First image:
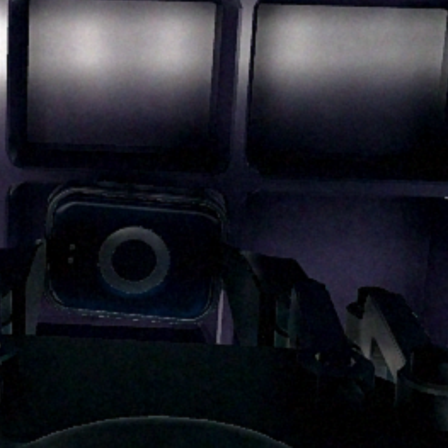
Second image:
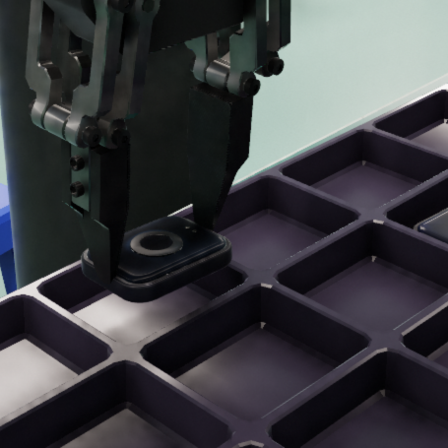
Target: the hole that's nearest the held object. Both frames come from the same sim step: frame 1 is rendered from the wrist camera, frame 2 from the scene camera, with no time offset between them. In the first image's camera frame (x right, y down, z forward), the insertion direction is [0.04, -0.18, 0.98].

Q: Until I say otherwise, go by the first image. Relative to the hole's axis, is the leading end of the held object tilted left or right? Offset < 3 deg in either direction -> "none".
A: none

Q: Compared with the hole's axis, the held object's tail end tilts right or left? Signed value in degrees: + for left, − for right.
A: 1

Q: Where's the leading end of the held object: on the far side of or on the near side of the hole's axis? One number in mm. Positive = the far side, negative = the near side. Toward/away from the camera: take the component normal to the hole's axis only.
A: -12.8

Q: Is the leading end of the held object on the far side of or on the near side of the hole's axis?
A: Near side

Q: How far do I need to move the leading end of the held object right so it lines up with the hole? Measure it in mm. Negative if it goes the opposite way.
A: -6.5

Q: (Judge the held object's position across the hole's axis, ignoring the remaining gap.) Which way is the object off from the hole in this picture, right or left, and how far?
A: Right, 6.5 mm

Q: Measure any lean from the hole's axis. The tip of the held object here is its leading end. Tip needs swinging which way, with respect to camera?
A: Away from the camera.

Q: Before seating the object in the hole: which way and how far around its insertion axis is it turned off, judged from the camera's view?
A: clockwise 3°

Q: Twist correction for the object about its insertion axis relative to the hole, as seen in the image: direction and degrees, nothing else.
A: counterclockwise 3°
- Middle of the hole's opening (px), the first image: [113, 271]
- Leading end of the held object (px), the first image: [132, 246]
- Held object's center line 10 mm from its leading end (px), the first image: [133, 259]
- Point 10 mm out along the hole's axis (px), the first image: [114, 283]
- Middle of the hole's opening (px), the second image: [142, 282]
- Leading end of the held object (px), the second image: [157, 267]
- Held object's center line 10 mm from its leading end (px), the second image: [156, 243]
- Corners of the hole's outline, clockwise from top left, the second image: [31, 287], [156, 227], [253, 276], [126, 347]
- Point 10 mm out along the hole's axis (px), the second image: [142, 260]
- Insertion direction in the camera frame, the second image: [0.03, 0.88, 0.48]
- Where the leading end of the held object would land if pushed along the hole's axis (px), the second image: [158, 300]
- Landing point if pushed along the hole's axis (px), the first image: [130, 230]
